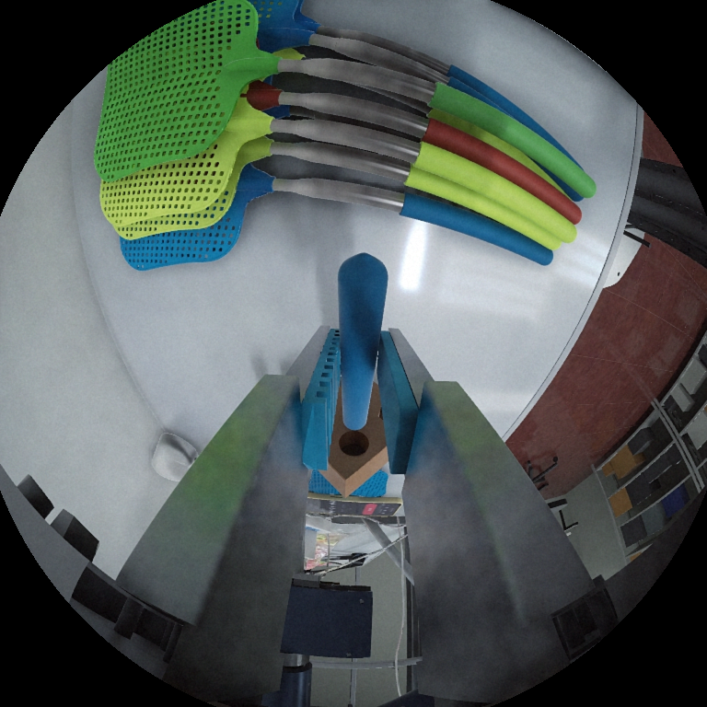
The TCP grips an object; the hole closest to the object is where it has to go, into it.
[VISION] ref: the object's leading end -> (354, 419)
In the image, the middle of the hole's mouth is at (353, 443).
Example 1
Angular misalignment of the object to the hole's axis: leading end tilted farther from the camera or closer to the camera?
farther

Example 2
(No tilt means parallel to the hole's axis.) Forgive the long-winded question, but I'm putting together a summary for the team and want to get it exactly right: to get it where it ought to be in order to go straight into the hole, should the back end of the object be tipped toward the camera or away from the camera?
Away

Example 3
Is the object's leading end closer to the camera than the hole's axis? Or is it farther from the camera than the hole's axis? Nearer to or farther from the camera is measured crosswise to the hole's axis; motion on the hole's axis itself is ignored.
farther

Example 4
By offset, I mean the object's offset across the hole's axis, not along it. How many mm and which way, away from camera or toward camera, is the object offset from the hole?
4 mm away from the camera.
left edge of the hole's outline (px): (338, 441)
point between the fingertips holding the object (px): (358, 350)
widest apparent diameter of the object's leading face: 24 px
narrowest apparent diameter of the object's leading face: 22 px
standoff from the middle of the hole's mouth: 17 mm
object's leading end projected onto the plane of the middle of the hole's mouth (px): (353, 437)
